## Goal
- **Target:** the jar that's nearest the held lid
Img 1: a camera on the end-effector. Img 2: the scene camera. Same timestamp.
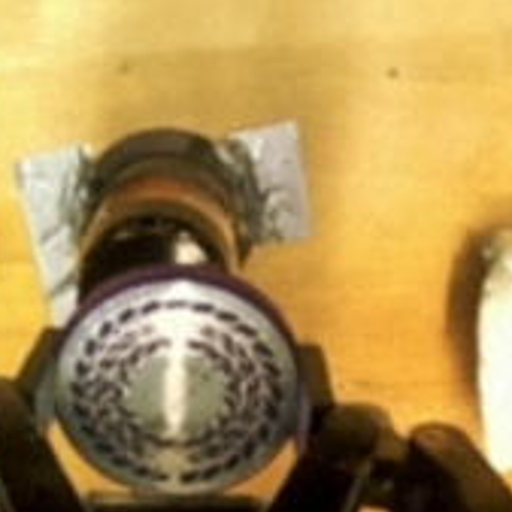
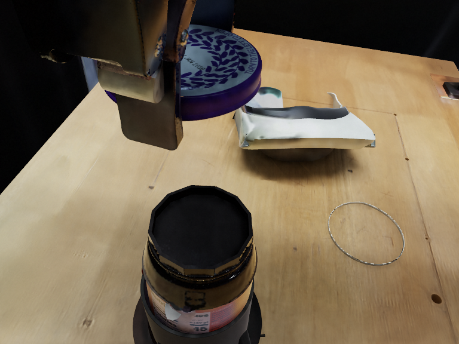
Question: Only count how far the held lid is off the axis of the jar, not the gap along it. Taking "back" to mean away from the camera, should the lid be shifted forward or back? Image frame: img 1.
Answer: back
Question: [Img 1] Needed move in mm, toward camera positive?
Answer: -13.6 mm
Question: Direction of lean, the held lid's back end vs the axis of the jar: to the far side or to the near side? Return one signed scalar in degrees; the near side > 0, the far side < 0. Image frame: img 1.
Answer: 2
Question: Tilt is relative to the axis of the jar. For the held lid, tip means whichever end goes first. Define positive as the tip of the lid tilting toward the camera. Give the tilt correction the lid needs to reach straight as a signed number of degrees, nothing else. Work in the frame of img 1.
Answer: 2
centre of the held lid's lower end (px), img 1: (177, 381)
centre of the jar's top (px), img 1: (151, 305)
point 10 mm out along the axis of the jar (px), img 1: (149, 315)
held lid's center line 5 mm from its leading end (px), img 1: (176, 390)
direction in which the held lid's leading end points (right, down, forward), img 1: [-0.01, -0.28, 0.96]
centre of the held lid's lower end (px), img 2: (183, 75)
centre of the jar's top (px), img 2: (201, 222)
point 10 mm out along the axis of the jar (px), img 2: (201, 211)
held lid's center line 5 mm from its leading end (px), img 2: (183, 64)
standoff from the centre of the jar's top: 84.6 mm
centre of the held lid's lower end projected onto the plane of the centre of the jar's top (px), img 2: (186, 202)
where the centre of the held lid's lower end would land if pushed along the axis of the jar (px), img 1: (182, 275)
